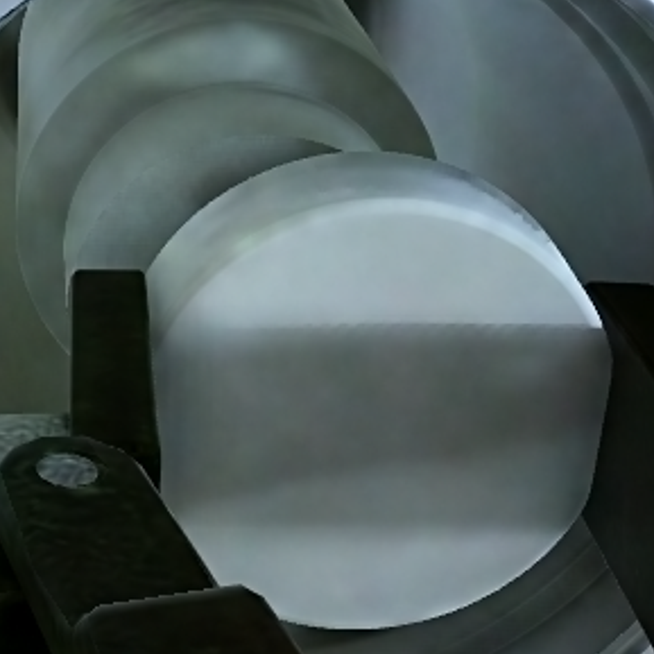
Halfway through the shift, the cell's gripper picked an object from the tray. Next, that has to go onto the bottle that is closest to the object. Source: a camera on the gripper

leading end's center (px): (349, 365)
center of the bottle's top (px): (252, 309)
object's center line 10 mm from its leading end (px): (367, 413)
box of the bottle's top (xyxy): [65, 135, 441, 471]
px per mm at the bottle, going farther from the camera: 8.2
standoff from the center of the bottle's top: 13 mm
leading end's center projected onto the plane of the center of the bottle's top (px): (327, 309)
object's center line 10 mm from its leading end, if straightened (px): (367, 414)
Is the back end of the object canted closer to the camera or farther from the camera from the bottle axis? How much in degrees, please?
0 degrees
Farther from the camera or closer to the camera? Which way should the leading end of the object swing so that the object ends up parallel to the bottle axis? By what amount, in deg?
0 degrees
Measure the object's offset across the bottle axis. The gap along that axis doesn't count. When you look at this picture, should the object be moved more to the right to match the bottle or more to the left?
left
